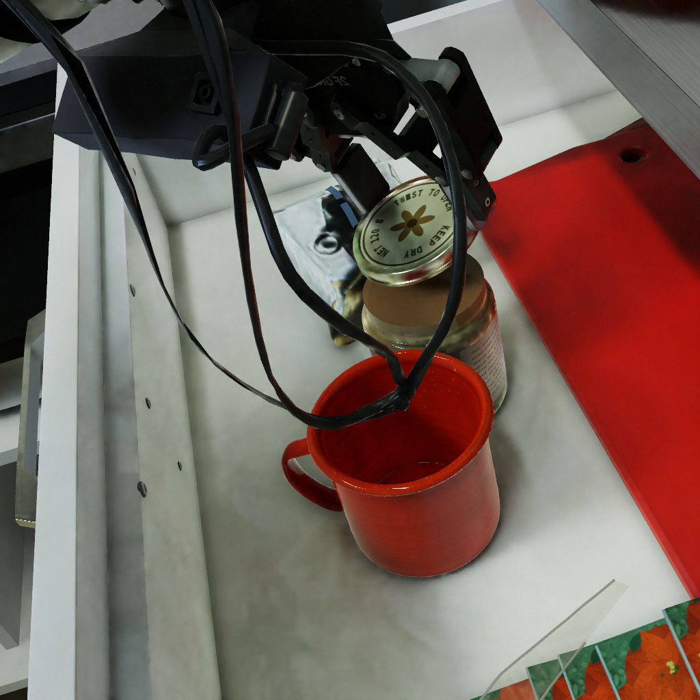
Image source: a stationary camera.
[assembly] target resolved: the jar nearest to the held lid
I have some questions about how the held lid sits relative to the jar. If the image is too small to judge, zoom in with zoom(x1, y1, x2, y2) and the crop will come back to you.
zoom(330, 190, 550, 410)
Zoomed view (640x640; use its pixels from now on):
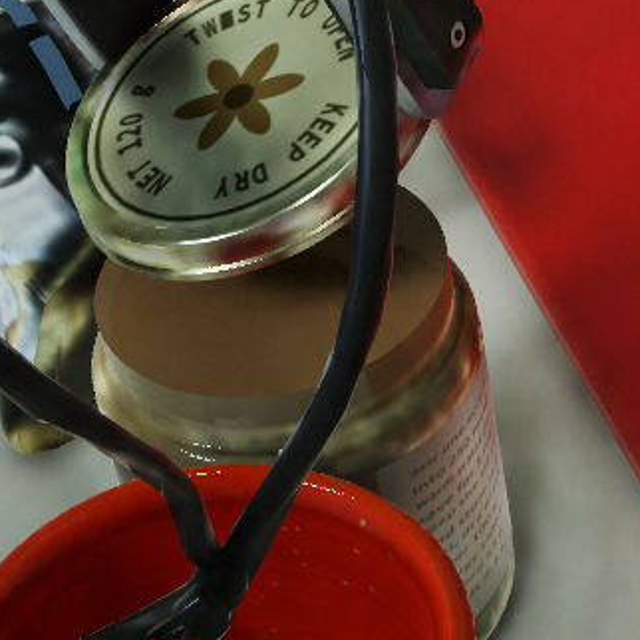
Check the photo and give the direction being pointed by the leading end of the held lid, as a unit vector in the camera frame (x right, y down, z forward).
[0.46, 0.58, 0.67]
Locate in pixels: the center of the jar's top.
(268, 275)
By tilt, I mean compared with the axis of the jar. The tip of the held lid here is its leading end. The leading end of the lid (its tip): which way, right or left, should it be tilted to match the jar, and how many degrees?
Left, 16°
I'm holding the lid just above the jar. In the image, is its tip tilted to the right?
Yes
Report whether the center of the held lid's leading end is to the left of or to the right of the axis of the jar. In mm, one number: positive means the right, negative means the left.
4
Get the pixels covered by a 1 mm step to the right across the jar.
5.4
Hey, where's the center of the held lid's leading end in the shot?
(257, 126)
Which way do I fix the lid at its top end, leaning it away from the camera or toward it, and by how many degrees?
Away from the camera, 4°
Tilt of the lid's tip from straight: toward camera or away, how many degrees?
Away, 4°
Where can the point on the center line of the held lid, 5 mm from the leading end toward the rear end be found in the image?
(245, 108)
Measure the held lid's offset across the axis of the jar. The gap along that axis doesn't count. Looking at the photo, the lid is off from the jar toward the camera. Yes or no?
No
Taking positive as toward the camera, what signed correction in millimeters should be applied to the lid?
+14 mm
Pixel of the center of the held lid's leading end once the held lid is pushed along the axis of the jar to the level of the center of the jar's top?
(277, 227)
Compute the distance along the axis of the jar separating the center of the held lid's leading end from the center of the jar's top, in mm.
24 mm
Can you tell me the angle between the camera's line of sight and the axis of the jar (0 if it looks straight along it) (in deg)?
51°
